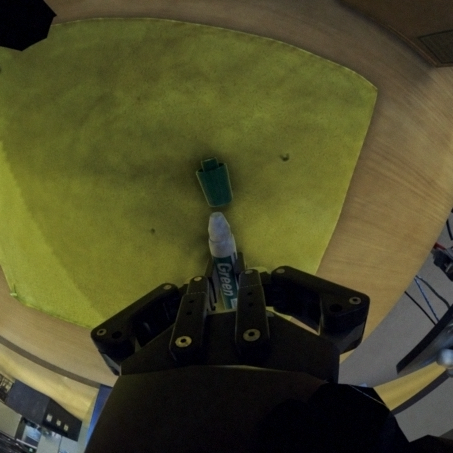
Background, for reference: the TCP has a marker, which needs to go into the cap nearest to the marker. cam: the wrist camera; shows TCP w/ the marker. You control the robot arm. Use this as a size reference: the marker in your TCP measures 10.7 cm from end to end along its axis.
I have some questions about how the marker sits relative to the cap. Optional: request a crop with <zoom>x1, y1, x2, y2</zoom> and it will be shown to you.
<zoom>160, 170, 260, 270</zoom>
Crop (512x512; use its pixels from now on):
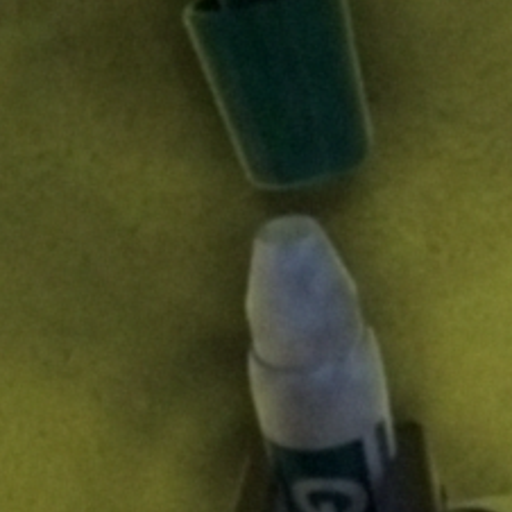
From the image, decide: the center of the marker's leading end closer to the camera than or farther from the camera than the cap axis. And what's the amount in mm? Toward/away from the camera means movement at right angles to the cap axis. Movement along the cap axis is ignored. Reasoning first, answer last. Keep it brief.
Leading end at [286, 229], cap at [310, 161]
Gap along the axis ≈ 7.2 mm
Pushed straight in, it lands at [270, 177]
Its miss has a component of 4.3 px closer to the camera
Scale that way ≈ 2.8 px/mm
Offset = 4.3 / 2.8 = 1.5 mm
So: closer, 1.5 mm
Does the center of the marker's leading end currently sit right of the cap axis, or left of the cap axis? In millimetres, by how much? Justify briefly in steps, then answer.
Leading end at [286, 229], cap at [310, 161]
Gap along the axis ≈ 7.2 mm
Pushed straight in, it lands at [270, 177]
Its miss has a component of 43.2 px left
Scale that way ≈ 8.11 px/mm
Offset = 43.2 / 8.11 = 5.3 mm
So: left, 5.3 mm
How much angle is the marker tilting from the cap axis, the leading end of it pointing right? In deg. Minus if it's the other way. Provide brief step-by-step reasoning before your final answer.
Leading end at [286, 229]
30 mm back along its center line: [326, 422]
If it were straight, that would be at [347, 421]
The difference has a component of 20.4 px left
At about 7.24 px/mm, that's 20.4 / 7.24 = 2.8 mm
Its tail end leans asin(2.8 / 30) = 5° that way, so its leading end points right
So: 5
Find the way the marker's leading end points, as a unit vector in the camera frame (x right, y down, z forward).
[-0.16, -0.86, -0.48]
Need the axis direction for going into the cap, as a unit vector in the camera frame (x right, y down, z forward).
[-0.26, -0.86, -0.45]
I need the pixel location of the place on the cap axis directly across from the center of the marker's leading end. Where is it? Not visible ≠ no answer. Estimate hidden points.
[326, 212]
